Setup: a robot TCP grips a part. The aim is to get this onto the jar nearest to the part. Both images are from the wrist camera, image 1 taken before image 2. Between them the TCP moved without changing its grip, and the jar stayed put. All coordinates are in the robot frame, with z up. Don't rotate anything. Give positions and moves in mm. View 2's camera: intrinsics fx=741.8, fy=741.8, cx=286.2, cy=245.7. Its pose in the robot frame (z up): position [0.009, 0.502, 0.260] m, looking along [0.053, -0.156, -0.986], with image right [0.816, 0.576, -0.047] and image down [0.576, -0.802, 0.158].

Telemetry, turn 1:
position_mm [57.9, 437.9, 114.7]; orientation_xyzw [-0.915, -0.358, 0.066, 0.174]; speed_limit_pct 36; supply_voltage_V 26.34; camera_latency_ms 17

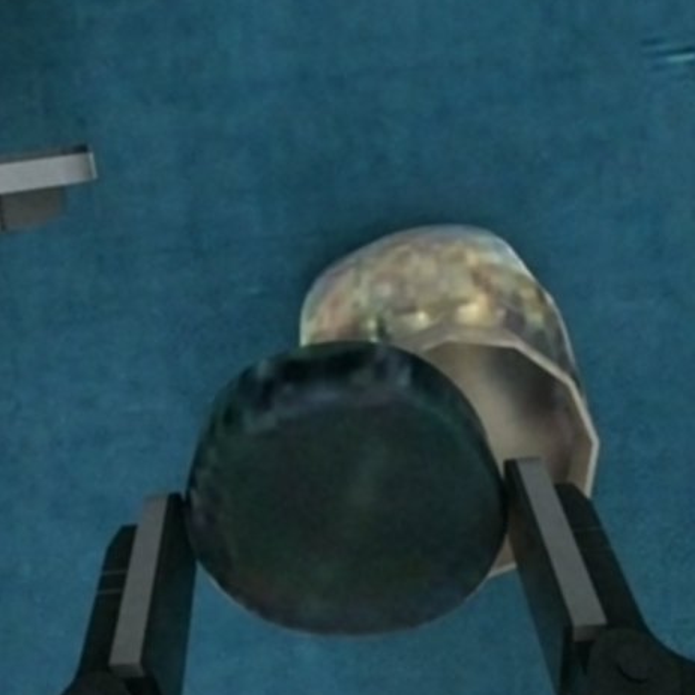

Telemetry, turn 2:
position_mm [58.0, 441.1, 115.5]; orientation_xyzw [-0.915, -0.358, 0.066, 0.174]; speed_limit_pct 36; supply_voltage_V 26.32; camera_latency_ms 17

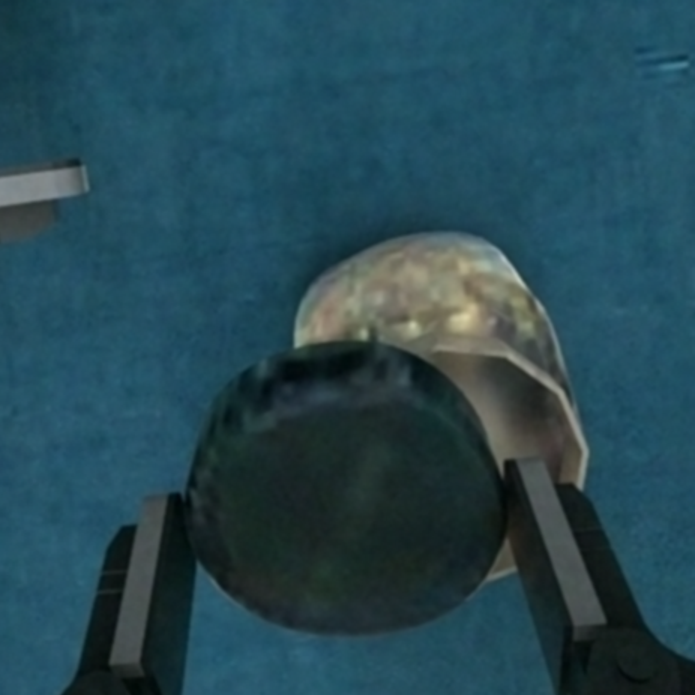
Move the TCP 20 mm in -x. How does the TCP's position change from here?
[-20.0, 0.0, 0.0]
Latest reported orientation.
[-0.915, -0.358, 0.066, 0.174]
